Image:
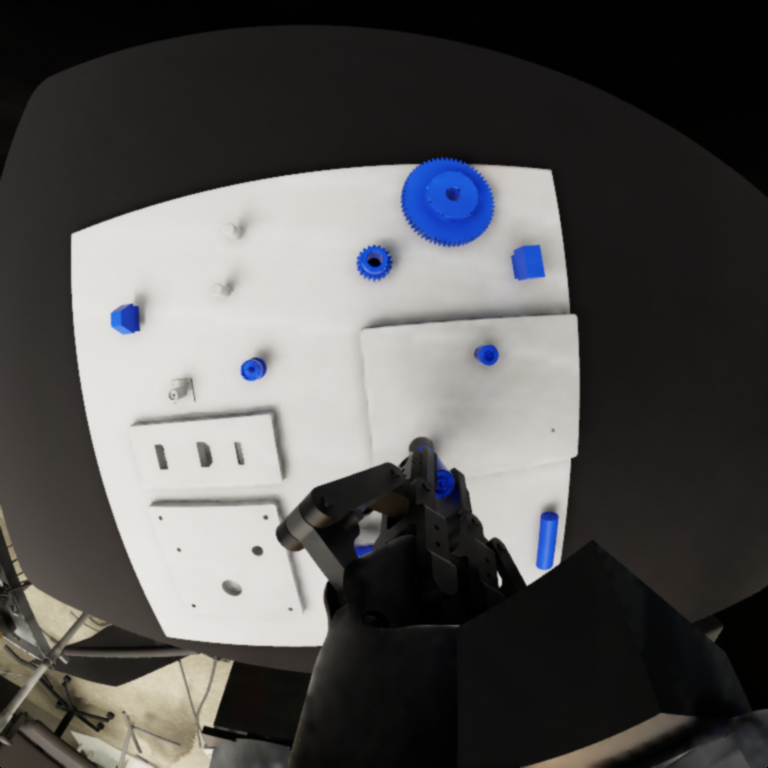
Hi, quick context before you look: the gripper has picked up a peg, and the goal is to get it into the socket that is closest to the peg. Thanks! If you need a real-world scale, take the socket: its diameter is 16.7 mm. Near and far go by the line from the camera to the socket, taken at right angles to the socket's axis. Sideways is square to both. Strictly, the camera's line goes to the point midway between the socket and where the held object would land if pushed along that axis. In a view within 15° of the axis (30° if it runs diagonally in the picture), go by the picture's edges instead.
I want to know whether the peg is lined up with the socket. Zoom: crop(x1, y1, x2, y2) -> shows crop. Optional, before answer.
crop(380, 400, 480, 500)
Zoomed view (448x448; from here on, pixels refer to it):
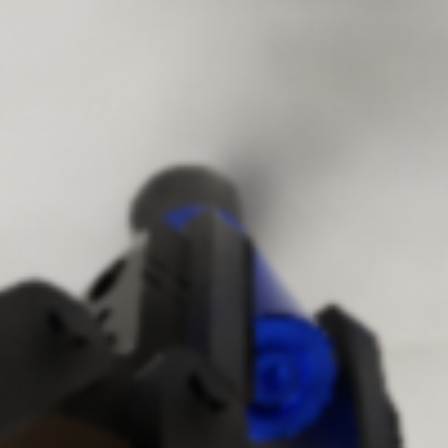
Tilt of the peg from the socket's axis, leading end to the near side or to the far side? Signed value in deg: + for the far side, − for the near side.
1
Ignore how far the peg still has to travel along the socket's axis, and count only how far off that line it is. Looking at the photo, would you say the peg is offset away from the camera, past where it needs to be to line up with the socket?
Yes
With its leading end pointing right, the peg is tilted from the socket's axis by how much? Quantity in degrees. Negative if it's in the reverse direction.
-3
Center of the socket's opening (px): (186, 219)
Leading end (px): (193, 257)
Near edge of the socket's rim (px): (162, 171)
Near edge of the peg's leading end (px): (170, 210)
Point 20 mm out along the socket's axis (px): (210, 266)
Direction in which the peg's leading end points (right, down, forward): [-0.09, -0.11, 0.99]
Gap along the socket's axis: 2.1 mm
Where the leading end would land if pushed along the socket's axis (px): (191, 252)
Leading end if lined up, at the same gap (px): (188, 224)
